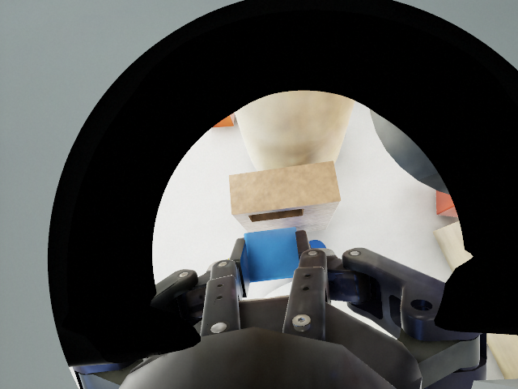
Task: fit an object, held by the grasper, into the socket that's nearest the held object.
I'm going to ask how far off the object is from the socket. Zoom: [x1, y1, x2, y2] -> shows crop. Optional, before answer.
[180, 170, 330, 320]
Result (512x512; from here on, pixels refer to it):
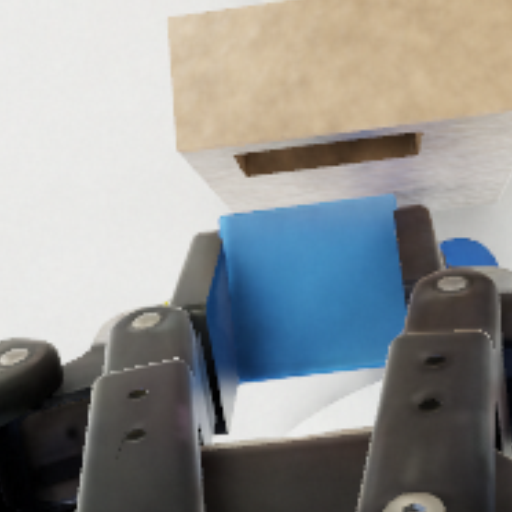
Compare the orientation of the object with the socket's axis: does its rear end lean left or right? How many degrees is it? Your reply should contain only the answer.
Right, 1°
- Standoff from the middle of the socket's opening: 11.9 mm
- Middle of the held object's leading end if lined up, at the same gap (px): (336, 214)
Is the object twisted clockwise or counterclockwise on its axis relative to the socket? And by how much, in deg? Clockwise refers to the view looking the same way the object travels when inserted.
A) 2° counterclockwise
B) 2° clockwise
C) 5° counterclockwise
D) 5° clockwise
D
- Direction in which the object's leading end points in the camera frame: [-0.11, -0.95, 0.29]
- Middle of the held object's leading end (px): (305, 209)
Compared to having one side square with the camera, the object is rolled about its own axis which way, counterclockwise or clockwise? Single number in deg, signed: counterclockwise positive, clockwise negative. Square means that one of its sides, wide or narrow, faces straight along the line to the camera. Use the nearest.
-2
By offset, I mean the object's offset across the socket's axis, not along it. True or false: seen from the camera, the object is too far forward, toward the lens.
True
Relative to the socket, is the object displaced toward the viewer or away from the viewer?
Toward the viewer
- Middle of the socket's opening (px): (329, 155)
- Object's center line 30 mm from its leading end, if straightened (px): (323, 374)
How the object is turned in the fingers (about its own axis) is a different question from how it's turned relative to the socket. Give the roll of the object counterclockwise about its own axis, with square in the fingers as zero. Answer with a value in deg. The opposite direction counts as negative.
-6
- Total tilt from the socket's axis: 1°
